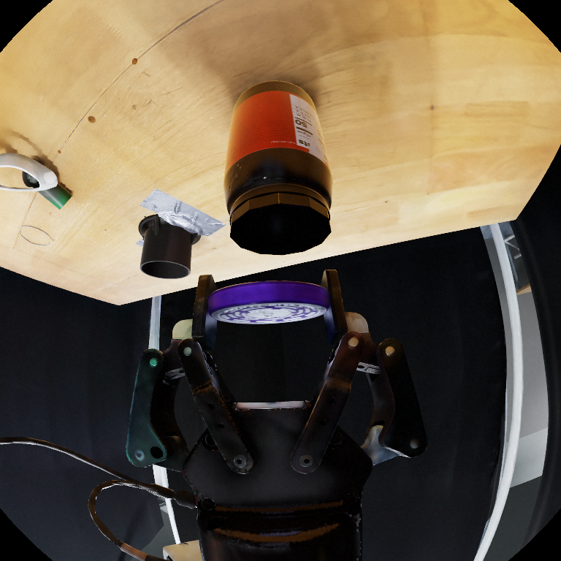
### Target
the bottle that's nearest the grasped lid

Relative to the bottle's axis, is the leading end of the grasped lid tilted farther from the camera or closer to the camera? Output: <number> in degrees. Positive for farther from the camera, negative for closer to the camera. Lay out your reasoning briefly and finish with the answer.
If it were straight, the grasped lid would be seen about 75° from end-on
It's seen about 76° from end-on
Its rear end leans 76 - 75 = 1° farther from the camera, so its leading end points closer to the camera
Final answer: -1

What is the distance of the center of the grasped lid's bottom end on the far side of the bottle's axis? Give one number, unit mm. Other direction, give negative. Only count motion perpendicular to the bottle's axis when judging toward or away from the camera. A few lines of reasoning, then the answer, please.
Leading end at (268, 299), bottle at (280, 234)
Gap along the axis ≈ 36.9 mm
Pushed straight on, it lands at (266, 239)
Its miss has a component of 5.1 px farther from the camera
Scale that way ≈ 0.82 px/mm
Offset = 5.1 / 0.82 = 6.2 mm
Final answer: +6.2

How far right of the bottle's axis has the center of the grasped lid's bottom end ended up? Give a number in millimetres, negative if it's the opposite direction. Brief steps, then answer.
Leading end at (268, 299), bottle at (280, 234)
Gap along the axis ≈ 36.9 mm
Pushed straight on, it lands at (266, 239)
Its miss has a component of 14.7 px left
Scale that way ≈ 1.68 px/mm
Offset = 14.7 / 1.68 = 8.8 mm
Final answer: -8.8

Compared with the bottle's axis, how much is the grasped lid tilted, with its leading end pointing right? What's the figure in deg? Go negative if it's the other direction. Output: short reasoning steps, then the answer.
Leading end at (268, 299)
10 mm back along its center line: (269, 316)
If it were straight, that would be at (269, 316)
The difference has a component of 0.2 px right
At about 1.84 px/mm, that's 0.2 / 1.84 = 0.1 mm
Its rear end leans asin(0.1 / 10) = 1° that way, so its leading end points left
Final answer: -1

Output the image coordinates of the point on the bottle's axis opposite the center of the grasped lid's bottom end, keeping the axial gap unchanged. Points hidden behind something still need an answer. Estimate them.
(284, 295)
